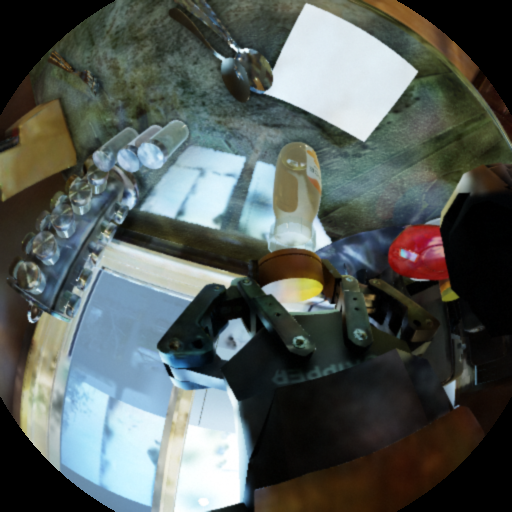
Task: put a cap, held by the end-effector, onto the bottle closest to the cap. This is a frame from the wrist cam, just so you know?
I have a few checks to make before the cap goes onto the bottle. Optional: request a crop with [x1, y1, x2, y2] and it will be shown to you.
[210, 170, 350, 310]
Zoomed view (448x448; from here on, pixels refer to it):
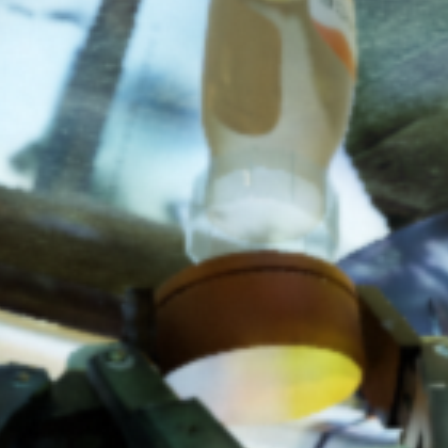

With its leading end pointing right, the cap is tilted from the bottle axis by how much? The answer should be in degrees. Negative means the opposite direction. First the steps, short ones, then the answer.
Leading end at [252, 307]
20 mm back along its center line: [259, 378]
If it were straight, that would be at [245, 378]
The difference has a component of 14.0 px right
At about 4.09 px/mm, that's 14.0 / 4.09 = 3.4 mm
Its tail end leans asin(3.4 / 20) = 10° that way, so its leading end points left
Answer: -10

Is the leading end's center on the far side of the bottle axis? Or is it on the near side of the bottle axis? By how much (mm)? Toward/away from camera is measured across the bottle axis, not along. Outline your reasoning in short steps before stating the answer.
Leading end at [252, 307], bottle at [261, 248]
Gap along the axis ≈ 30.5 mm
Pushed straight on, it lands at [260, 215]
Its miss has a component of 32.0 px to the near side
Scale that way ≈ 2.05 px/mm
Offset = 32.0 / 2.05 = 15.6 mm
Answer: Near side, 15.6 mm

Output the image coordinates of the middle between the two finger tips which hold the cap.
[248, 313]

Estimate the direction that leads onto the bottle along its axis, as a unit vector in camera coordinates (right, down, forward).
[0.17, -0.83, 0.53]

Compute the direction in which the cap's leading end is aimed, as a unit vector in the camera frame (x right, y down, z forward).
[0.00, -0.83, 0.56]

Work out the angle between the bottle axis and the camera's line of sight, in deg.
54°
